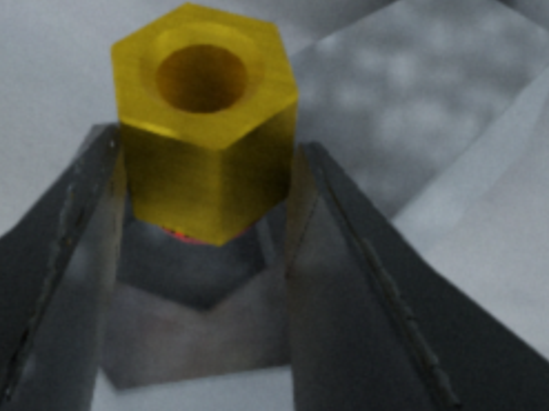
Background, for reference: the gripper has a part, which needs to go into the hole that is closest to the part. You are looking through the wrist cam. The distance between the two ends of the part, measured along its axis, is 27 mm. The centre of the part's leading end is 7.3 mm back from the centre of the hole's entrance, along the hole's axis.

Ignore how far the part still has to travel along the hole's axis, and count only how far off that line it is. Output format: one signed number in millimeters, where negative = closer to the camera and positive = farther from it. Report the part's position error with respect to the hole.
2

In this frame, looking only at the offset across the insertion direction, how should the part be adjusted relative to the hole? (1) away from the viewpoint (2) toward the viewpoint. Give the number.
2

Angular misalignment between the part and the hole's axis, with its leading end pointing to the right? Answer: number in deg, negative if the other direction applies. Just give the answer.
1
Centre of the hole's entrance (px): (189, 228)
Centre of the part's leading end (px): (205, 190)
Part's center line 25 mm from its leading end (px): (201, 77)
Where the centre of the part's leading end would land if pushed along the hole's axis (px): (205, 217)
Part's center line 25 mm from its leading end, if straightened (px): (205, 75)
